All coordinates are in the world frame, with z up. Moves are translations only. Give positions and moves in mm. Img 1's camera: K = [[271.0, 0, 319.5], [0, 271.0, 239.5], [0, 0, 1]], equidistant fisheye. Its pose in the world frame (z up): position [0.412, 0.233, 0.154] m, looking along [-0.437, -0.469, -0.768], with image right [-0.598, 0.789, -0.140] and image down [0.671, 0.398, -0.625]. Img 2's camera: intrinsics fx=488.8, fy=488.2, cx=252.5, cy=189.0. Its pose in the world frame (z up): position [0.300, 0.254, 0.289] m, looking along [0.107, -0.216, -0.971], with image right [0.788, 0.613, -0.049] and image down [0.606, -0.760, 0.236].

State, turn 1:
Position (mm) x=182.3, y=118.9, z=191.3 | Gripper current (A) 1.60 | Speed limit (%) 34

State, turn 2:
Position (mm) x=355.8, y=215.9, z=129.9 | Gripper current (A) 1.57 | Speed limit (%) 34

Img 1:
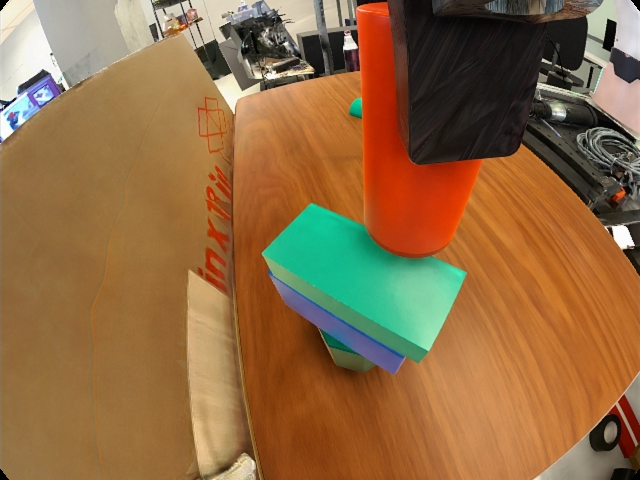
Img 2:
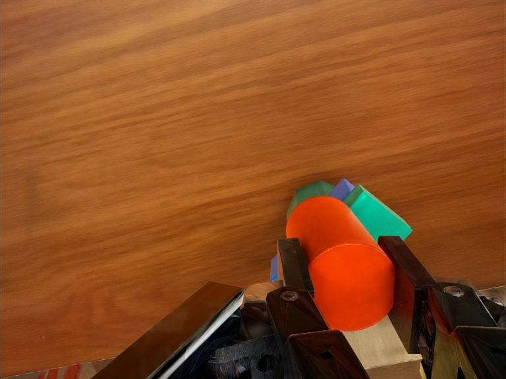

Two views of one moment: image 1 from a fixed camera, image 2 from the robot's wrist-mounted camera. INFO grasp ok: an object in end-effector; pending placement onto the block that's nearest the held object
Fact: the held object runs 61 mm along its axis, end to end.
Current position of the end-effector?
x=355.8, y=215.9, z=129.9
